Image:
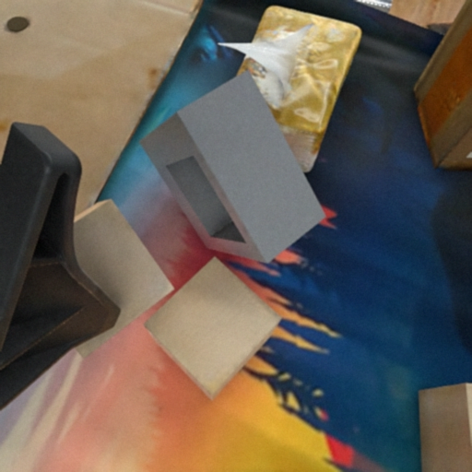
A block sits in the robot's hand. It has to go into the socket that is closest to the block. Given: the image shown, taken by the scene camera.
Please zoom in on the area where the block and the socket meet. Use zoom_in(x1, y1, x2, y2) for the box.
zoom_in(50, 50, 300, 300)
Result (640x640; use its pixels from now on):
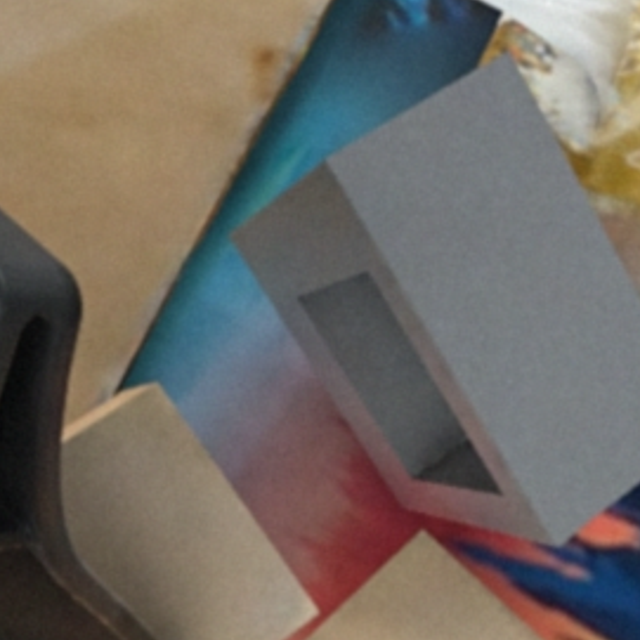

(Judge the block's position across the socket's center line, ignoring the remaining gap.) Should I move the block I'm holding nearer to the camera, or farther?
I should move it farther.

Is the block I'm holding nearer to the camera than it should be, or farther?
It's nearer than it should be.

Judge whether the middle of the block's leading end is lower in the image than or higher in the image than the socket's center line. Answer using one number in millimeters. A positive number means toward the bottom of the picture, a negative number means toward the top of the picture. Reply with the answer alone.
-3.7
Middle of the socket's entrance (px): (392, 389)
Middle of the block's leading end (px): (214, 492)
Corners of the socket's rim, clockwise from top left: (296, 297), (367, 270), (504, 496), (411, 479)
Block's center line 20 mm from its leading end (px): (140, 544)
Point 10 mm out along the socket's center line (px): (360, 411)
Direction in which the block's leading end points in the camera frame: [0.75, -0.58, 0.32]
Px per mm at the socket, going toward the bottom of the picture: 4.0
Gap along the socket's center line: 50.7 mm
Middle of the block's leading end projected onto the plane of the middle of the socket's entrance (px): (388, 373)
